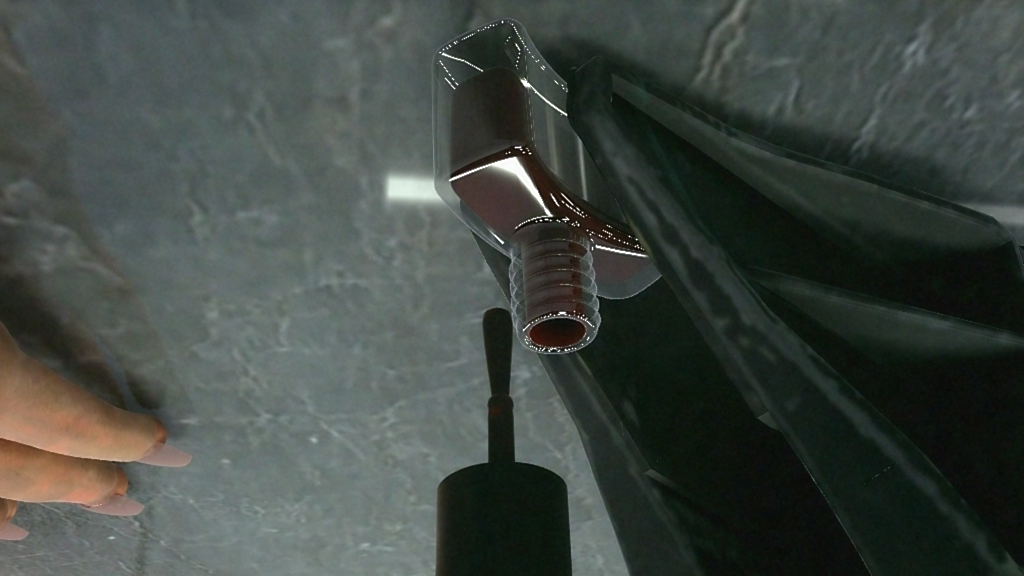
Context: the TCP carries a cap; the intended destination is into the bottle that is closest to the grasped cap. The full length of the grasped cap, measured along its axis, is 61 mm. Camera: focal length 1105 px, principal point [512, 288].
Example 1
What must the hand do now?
Swing the cap's tail end 2° away from the camera, pivoting on its leading end. Shift the cap 7.8 mm right and 6.4 mm away from the camera. Then push it straight in.
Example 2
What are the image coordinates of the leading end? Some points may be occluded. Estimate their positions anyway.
[497, 312]
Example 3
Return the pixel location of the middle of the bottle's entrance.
[557, 333]
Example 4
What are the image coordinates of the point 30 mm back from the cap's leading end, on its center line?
[501, 532]
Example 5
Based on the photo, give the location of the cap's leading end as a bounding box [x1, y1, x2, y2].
[482, 304, 512, 321]
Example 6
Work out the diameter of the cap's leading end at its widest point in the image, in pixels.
30 px
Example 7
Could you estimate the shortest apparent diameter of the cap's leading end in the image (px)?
17 px
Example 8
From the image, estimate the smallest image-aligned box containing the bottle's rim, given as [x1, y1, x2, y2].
[530, 318, 584, 347]
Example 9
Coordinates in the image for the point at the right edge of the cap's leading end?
[512, 312]
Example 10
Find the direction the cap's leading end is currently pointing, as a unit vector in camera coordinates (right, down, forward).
[-0.02, -0.81, 0.59]
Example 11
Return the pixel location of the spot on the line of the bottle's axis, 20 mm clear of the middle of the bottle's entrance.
[566, 472]
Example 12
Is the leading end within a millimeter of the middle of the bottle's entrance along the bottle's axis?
yes
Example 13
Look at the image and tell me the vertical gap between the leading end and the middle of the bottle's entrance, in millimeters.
0.4 mm
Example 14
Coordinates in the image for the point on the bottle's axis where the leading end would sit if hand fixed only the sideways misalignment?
[557, 335]
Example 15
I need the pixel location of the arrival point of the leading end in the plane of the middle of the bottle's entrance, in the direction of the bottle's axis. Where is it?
[497, 310]
